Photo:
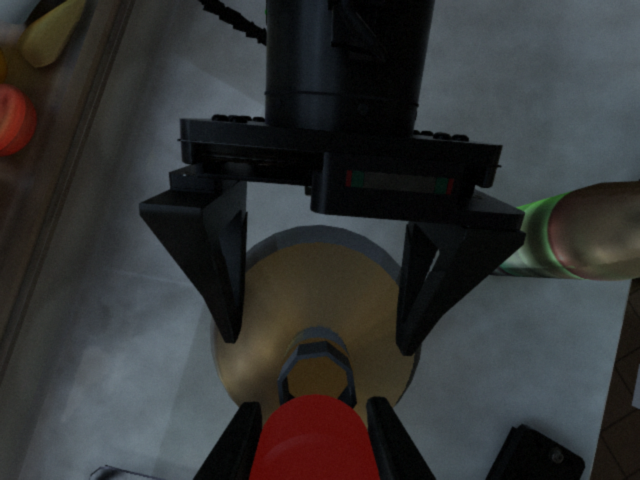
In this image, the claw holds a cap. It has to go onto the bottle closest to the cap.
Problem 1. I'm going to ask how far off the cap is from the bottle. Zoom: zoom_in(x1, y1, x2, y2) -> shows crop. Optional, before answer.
zoom_in(230, 250, 460, 480)
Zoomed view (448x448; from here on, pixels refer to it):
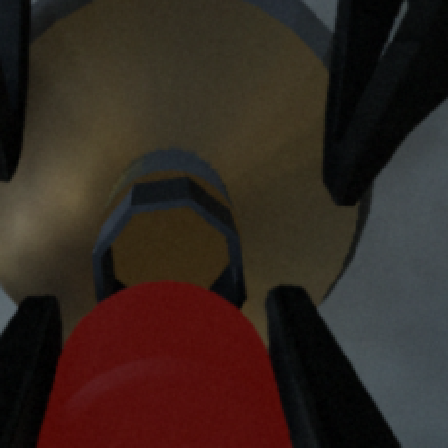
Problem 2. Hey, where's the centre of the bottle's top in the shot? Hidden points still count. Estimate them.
(169, 277)
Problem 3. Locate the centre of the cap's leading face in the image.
(164, 382)
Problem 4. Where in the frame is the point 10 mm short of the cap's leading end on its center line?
(164, 429)
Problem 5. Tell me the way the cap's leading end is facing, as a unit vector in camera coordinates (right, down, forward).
[-0.02, -0.01, 1.00]
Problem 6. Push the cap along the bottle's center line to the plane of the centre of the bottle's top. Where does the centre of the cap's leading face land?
(164, 346)
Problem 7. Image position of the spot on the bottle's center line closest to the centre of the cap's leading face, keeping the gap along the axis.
(170, 305)
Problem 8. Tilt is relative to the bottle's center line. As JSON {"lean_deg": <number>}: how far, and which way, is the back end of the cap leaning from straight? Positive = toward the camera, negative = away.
{"lean_deg": -5.4}
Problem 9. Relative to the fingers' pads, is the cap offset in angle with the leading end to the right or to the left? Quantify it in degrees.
right, 0.1°
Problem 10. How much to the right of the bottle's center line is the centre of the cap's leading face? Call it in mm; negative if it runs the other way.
-0.9
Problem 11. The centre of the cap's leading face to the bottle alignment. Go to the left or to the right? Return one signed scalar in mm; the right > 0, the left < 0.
+0.9
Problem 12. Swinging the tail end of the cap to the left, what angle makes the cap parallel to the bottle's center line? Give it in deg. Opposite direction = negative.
+0.2
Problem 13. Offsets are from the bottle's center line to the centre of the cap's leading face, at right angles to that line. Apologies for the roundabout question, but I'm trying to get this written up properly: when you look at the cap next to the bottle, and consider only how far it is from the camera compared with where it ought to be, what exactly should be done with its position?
Move it closer to the camera
